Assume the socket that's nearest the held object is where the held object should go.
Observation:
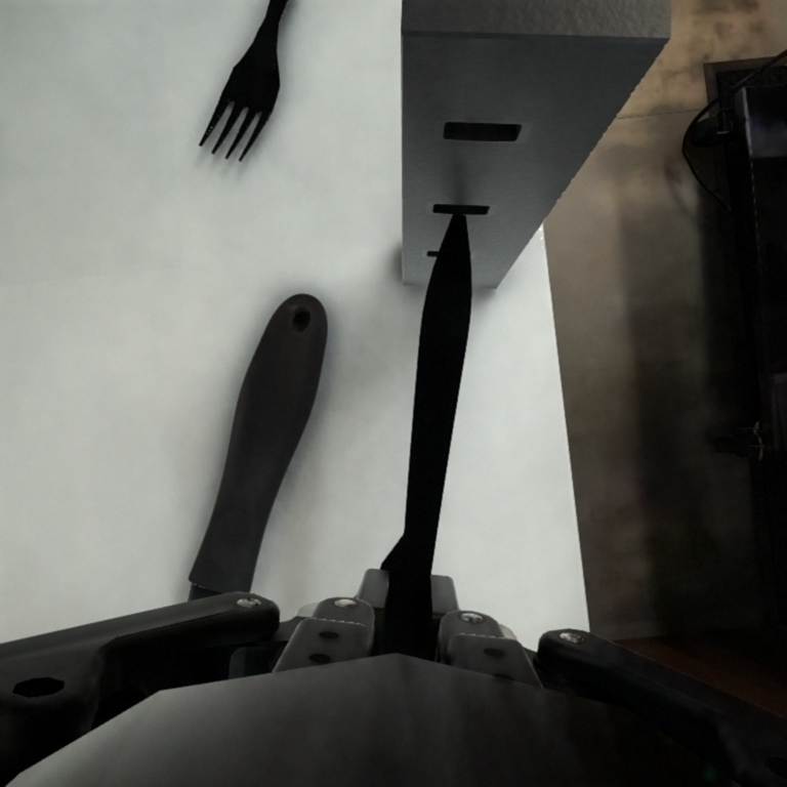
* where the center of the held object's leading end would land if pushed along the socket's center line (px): (459, 210)
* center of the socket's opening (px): (460, 209)

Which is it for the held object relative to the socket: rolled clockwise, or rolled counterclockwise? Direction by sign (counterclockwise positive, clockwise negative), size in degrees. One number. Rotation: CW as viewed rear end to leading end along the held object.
-0.3

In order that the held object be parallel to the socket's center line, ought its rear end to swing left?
no

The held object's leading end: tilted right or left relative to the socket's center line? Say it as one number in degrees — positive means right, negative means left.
4.4
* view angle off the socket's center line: 70.7 degrees
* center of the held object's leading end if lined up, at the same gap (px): (460, 214)
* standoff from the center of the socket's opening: 1.4 mm

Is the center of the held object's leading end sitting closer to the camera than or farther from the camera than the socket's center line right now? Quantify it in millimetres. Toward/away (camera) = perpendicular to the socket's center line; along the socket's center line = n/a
0.6 mm farther
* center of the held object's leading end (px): (459, 215)

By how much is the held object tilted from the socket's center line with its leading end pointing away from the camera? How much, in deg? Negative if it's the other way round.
0.7
